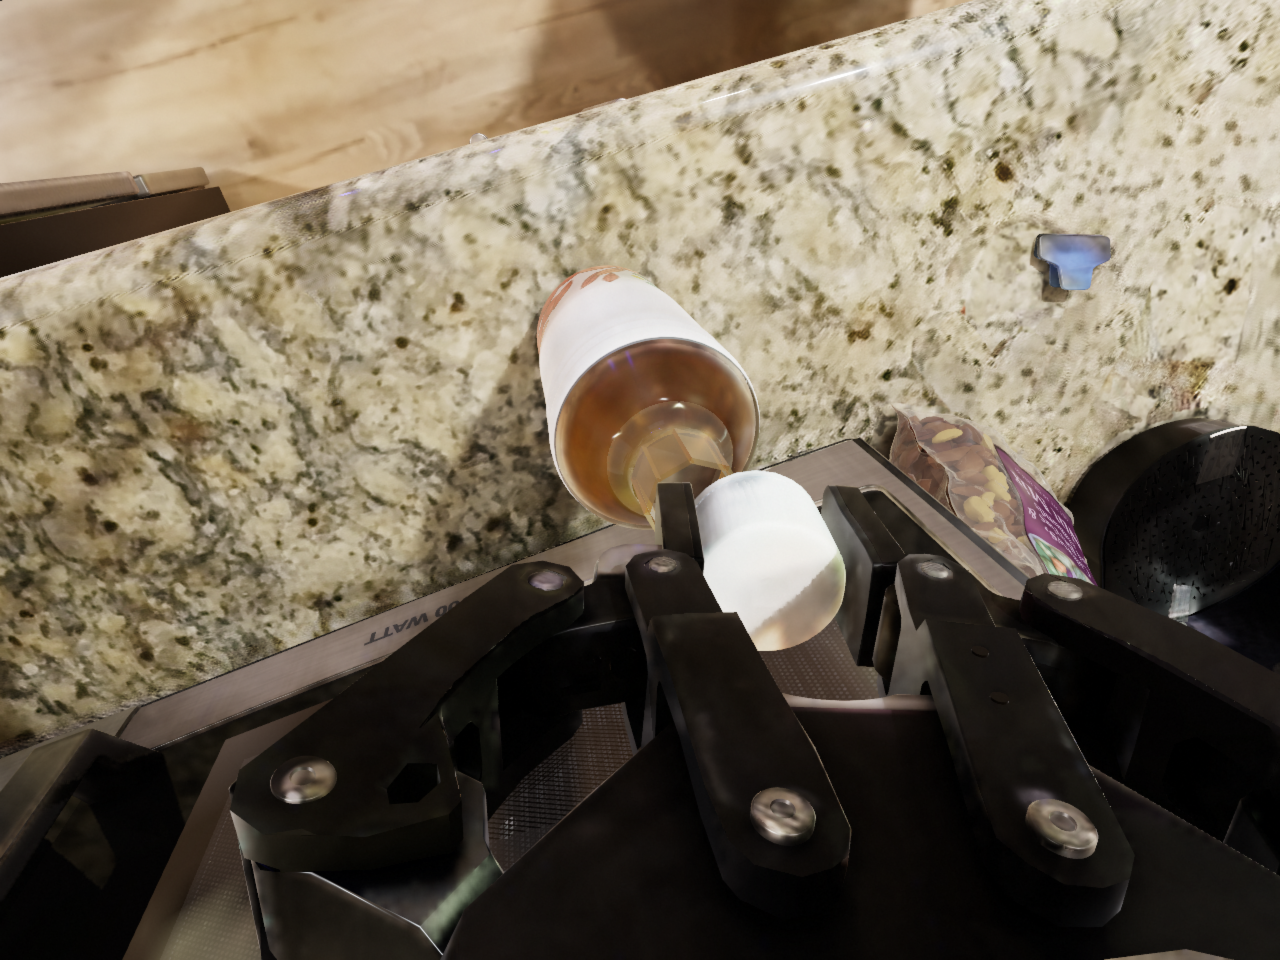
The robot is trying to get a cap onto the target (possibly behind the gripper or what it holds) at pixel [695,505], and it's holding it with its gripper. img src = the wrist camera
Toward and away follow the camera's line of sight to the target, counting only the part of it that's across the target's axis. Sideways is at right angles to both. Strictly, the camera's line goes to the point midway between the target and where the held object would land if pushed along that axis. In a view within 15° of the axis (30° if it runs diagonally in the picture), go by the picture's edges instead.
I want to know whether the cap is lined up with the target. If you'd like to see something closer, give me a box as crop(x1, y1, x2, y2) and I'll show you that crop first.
crop(580, 370, 860, 650)
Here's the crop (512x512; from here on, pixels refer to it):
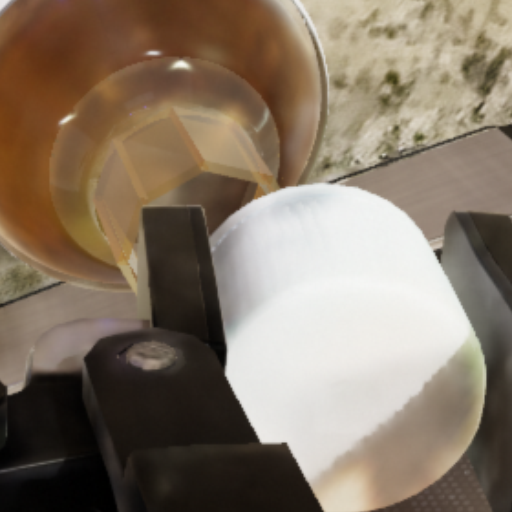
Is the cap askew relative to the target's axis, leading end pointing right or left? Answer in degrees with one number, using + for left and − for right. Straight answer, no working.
-9
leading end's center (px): x=313, y=298
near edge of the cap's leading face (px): x=257, y=197
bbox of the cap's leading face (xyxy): [188, 182, 439, 404]
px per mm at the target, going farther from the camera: 6.7
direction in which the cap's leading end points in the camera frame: [0.00, -0.43, 0.90]
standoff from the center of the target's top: 19.8 mm
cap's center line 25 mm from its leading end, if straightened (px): x=383, y=407
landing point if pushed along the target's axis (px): x=270, y=230
